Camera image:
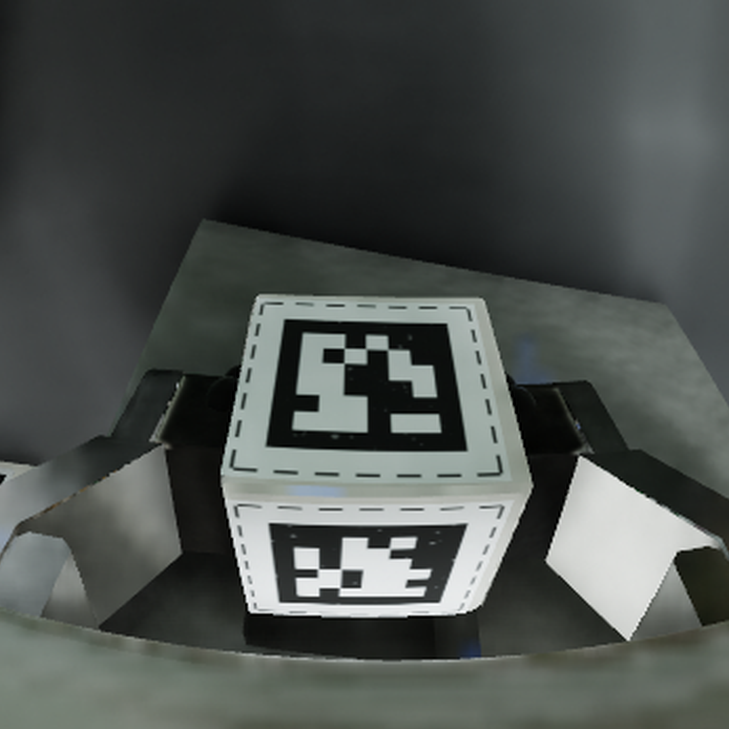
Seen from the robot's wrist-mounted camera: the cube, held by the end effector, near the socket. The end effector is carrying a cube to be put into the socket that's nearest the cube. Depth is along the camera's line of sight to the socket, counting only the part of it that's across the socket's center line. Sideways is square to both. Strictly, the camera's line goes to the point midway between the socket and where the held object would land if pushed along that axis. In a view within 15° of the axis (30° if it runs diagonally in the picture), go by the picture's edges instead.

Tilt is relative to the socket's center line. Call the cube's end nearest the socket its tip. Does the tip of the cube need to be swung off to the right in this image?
No.

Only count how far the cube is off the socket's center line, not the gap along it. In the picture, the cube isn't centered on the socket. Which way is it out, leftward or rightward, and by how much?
Leftward, 2.6 mm

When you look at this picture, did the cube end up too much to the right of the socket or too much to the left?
left

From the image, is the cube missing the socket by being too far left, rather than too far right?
Yes

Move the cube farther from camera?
No

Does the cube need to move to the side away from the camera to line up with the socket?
No

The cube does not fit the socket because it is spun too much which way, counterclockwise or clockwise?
counterclockwise

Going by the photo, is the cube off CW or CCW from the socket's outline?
It's off 2° CCW.

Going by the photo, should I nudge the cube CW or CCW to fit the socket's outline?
Nudge it 2° CW.

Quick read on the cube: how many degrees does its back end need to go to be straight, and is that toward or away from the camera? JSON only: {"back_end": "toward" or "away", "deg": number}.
{"back_end": "away", "deg": 6}

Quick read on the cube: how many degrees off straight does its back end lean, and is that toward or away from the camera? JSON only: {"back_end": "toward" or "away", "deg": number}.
{"back_end": "toward", "deg": 6}
